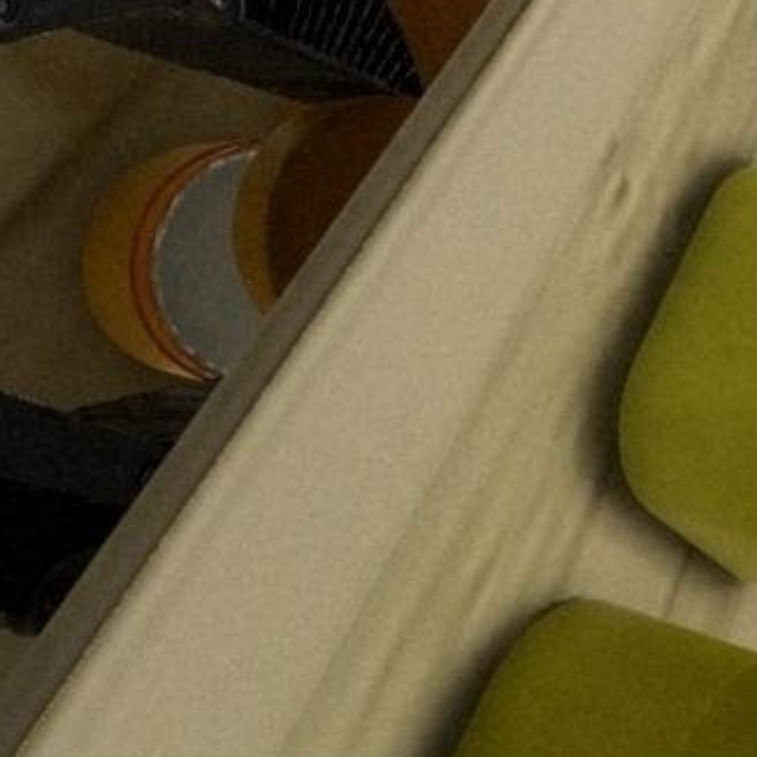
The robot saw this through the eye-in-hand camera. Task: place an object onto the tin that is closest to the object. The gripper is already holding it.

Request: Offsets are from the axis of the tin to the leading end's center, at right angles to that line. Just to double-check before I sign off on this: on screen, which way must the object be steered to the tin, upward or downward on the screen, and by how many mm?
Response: Downward, 7.8 mm
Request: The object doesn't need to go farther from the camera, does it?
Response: No, it doesn't.
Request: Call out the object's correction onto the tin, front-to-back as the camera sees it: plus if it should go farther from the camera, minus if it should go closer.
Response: -5.9 mm
